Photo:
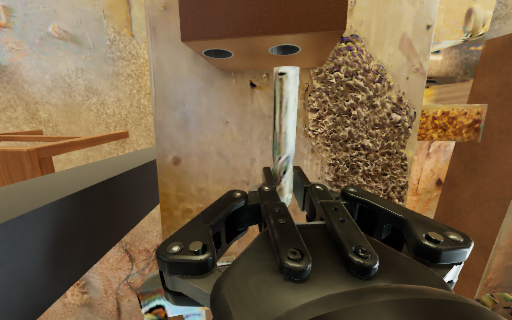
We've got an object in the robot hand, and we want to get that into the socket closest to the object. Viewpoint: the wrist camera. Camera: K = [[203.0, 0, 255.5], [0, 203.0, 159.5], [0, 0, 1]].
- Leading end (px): (286, 68)
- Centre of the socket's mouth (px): (284, 50)
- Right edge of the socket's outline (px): (299, 49)
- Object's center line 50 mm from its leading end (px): (283, 138)
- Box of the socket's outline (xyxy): [269, 45, 299, 55]
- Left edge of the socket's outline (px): (269, 51)
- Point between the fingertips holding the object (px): (280, 176)
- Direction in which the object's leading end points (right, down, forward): [0.00, -0.96, -0.30]
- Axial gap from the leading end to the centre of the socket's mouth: 11 mm
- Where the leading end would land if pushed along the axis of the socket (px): (286, 50)
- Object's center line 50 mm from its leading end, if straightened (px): (284, 139)

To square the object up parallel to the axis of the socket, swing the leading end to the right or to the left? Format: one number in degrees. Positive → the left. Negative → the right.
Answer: +1

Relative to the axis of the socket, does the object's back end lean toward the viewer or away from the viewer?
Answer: Away
